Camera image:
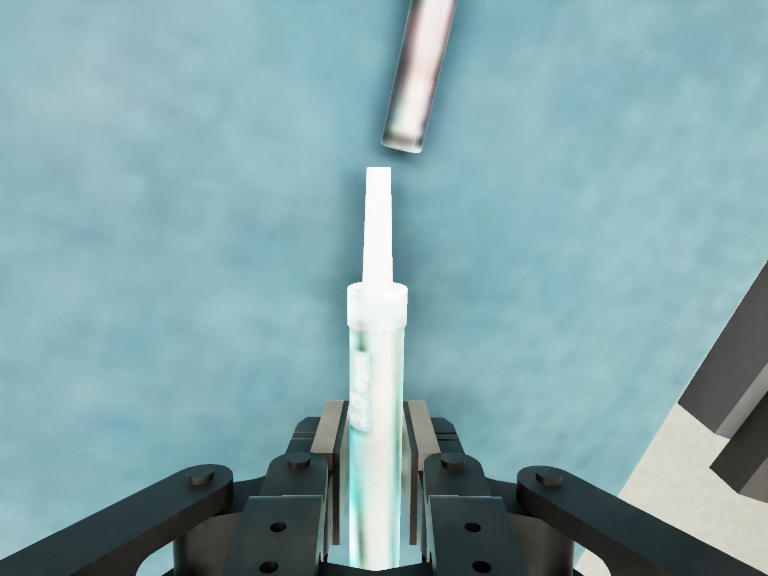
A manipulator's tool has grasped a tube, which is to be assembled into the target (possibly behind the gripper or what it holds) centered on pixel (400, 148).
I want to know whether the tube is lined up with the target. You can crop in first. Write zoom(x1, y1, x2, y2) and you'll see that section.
zoom(310, 120, 480, 290)
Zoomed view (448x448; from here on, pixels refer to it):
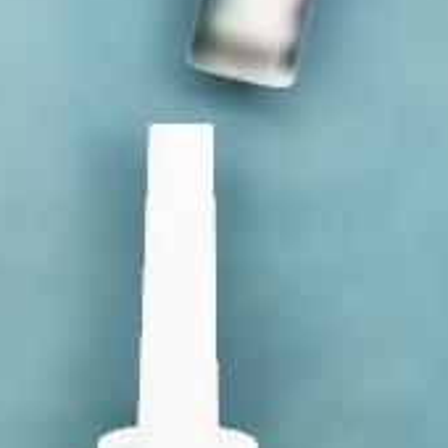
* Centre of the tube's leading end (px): (181, 124)
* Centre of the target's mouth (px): (238, 75)
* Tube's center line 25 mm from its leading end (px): (178, 382)
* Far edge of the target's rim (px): (238, 71)
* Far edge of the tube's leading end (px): (182, 125)
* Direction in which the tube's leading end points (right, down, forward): [0.01, -0.98, -0.21]
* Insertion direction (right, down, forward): [0.22, -0.92, -0.33]
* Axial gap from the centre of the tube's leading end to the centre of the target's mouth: 5 mm
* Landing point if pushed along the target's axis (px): (192, 72)
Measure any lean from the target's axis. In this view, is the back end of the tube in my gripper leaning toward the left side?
No
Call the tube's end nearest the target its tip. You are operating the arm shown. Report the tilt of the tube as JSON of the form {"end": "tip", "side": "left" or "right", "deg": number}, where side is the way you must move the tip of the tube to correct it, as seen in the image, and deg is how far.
{"end": "tip", "side": "right", "deg": 12}
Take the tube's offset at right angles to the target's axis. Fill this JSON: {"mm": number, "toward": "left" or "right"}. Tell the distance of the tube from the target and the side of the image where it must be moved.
{"mm": 4, "toward": "right"}
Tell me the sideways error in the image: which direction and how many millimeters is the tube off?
Left, 4 mm
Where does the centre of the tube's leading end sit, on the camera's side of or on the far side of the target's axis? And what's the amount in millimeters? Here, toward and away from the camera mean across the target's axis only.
Can't tell exactly from this view: somewhere between 12 mm to the camera's side and 2 mm to the far side. A closer look or another angle would help.
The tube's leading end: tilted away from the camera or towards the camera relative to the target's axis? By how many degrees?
Away, 8°
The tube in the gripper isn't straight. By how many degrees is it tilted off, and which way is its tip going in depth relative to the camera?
8°, tip away from the camera
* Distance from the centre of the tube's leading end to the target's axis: 10 mm
